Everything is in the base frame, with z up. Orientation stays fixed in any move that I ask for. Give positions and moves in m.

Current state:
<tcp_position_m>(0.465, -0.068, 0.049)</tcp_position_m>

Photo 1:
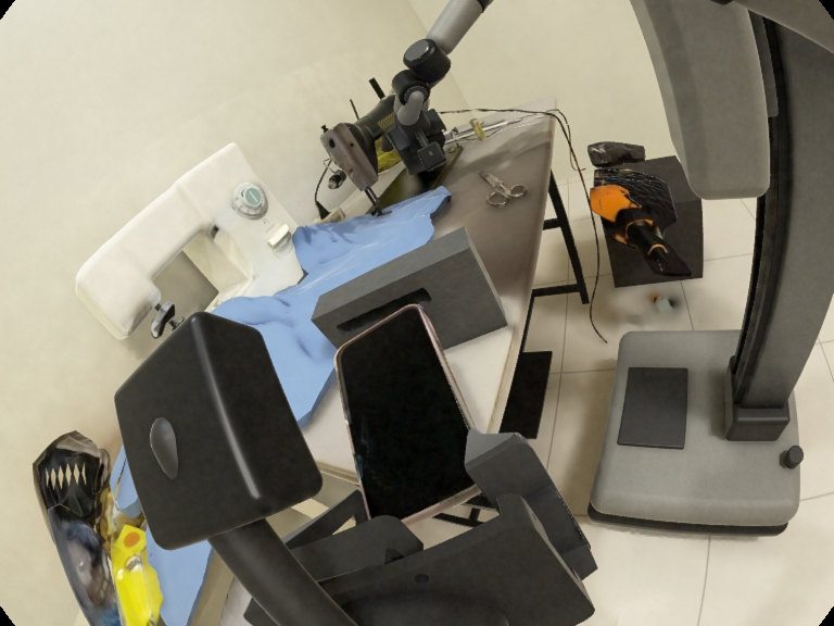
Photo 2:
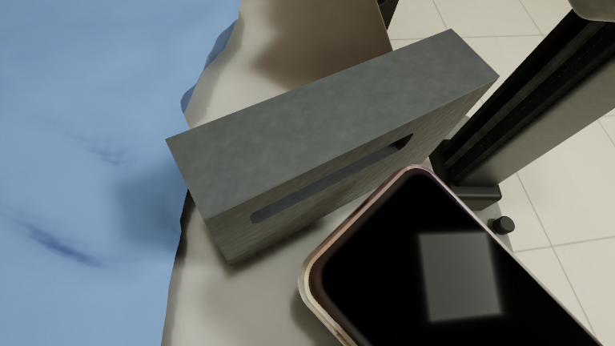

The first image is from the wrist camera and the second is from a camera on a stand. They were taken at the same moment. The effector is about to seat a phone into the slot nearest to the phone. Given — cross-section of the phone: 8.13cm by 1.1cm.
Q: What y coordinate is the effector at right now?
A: -0.068
